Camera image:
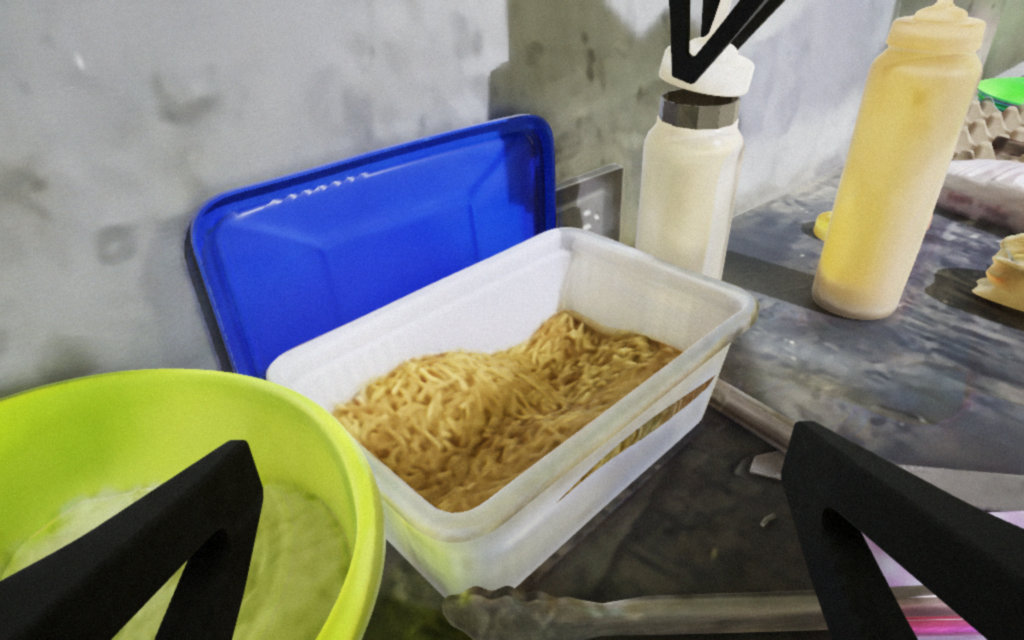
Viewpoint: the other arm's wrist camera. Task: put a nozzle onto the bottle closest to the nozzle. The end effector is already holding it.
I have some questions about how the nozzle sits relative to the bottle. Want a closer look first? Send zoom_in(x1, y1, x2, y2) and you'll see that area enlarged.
zoom_in(630, 0, 810, 180)
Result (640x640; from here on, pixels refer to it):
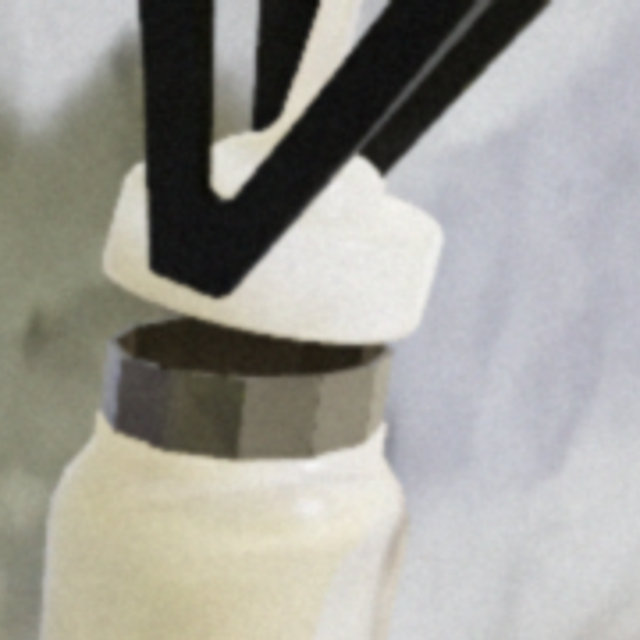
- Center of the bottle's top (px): (248, 344)
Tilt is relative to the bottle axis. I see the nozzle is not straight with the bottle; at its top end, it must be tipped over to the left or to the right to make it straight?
It must be tipped to the left.
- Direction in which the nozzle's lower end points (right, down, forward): [-0.12, 0.81, 0.58]
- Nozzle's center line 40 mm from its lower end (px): (325, 56)
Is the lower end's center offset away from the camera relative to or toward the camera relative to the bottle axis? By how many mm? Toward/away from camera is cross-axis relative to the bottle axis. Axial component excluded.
Unclear from this view: somewhere between 9.0 mm toward and 3.0 mm away. A closer look or another angle would help.
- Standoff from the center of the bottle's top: 8.3 mm
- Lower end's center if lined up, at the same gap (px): (254, 297)
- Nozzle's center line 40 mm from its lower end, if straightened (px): (288, 52)
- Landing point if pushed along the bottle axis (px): (251, 343)
